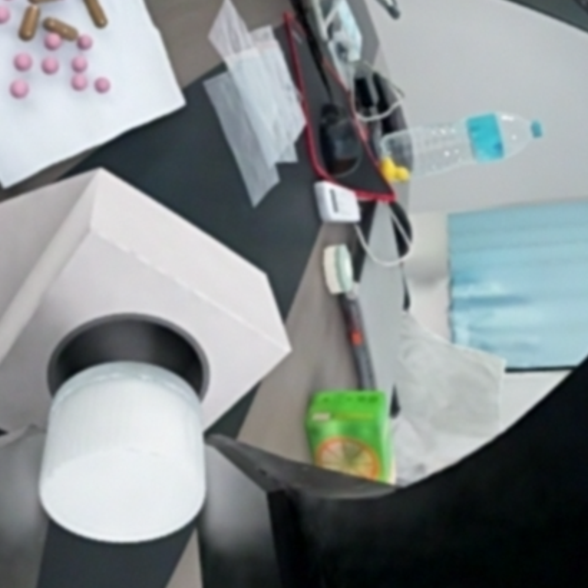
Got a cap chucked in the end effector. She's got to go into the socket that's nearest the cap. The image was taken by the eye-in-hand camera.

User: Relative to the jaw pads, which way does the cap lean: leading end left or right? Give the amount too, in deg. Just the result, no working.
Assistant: 0°
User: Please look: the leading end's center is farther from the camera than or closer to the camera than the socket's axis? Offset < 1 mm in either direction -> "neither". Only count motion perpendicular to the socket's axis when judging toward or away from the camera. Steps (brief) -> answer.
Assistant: Leading end at (125, 419), socket at (128, 381)
Gap along the axis ≈ 8.3 mm
Pushed straight in, it lands at (126, 392)
Its miss has a component of 11.5 px farther from the camera
Scale that way ≈ 3.42 px/mm
Offset = 11.5 / 3.42 = 3.4 mm
=> Farther
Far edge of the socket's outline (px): (125, 433)
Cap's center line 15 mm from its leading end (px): (123, 476)
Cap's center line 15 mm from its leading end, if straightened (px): (123, 475)
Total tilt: 2°
